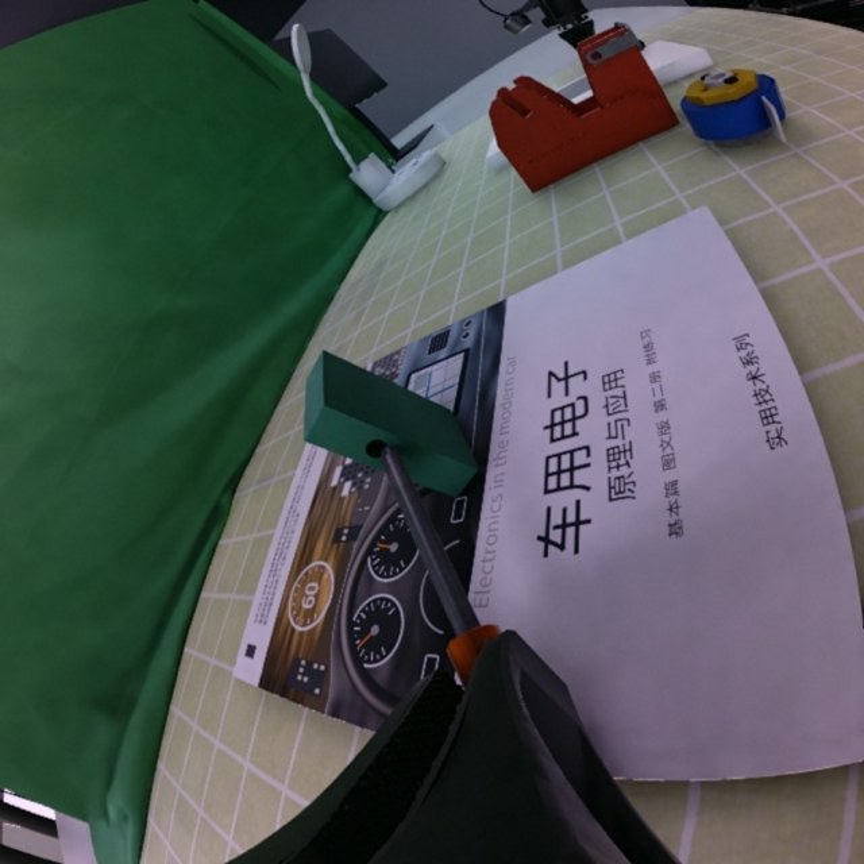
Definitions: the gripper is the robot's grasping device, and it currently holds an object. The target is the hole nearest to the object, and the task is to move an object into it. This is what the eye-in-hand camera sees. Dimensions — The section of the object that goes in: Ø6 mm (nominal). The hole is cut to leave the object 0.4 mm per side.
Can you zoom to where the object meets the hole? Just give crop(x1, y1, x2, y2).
crop(330, 420, 470, 560)
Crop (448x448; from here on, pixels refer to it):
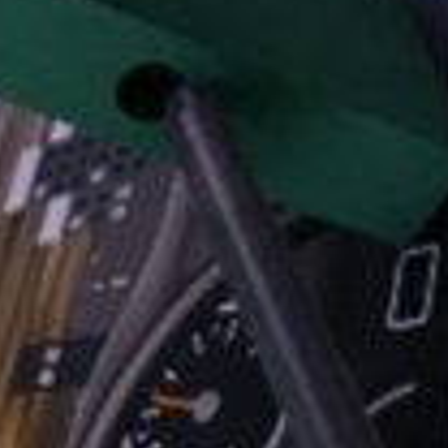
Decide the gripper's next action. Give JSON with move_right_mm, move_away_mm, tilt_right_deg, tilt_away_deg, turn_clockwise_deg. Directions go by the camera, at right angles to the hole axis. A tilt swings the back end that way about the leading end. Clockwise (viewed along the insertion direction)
{"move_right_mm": -2.9, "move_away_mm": -0.1, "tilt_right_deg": -8, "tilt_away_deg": -11, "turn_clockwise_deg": 0}
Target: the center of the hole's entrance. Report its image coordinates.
(151, 92)
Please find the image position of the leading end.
(185, 99)
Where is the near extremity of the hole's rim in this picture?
(144, 64)
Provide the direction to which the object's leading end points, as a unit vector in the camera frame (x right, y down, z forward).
[-0.37, -0.67, 0.65]
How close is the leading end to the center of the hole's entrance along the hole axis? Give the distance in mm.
2.1 mm
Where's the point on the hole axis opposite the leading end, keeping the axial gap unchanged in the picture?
(154, 106)
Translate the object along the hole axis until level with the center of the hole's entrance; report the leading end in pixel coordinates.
(181, 86)
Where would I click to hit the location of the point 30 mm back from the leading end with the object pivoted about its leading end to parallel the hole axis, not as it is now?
(240, 332)
